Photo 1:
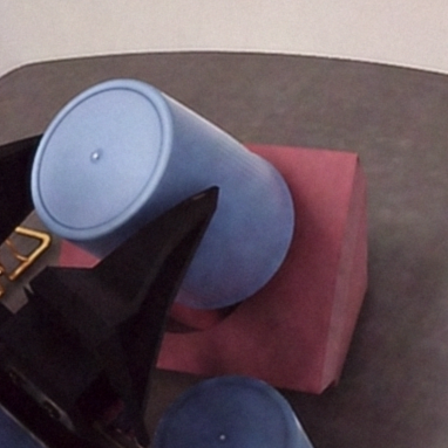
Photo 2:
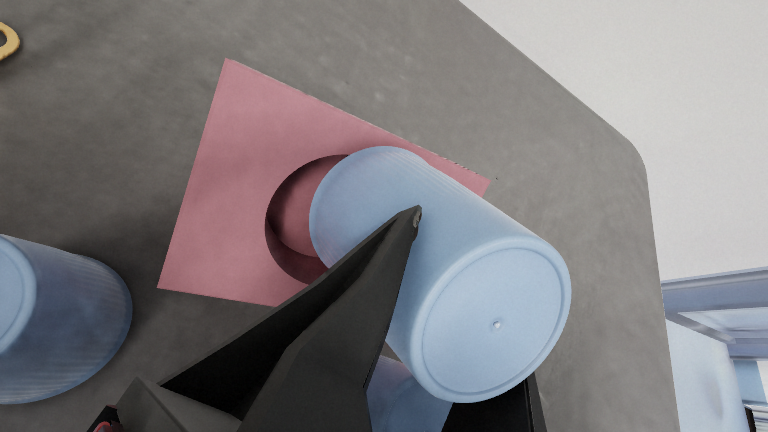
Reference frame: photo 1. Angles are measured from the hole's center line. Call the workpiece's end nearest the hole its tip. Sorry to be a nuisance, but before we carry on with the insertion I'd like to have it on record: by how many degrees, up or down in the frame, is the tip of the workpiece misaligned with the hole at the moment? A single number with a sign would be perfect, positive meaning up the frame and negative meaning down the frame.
-5°
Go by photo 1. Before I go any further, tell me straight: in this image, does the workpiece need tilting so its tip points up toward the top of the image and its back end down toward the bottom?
Yes
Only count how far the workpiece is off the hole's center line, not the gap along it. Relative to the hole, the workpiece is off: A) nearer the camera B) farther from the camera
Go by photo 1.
A
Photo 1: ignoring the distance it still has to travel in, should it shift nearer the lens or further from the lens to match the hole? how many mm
further from the lens, 15.8 mm
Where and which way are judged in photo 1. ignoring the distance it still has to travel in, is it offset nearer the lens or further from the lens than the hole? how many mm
nearer the lens, 15.8 mm
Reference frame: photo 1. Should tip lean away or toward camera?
away
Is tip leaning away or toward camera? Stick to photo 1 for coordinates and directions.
toward
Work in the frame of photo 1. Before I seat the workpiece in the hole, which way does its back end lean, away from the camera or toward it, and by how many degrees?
Away from the camera, by 3 degrees.
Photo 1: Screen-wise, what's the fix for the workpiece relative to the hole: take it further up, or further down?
Take it further down on the screen.
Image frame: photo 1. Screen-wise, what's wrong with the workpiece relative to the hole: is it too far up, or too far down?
It's too far up on the screen.
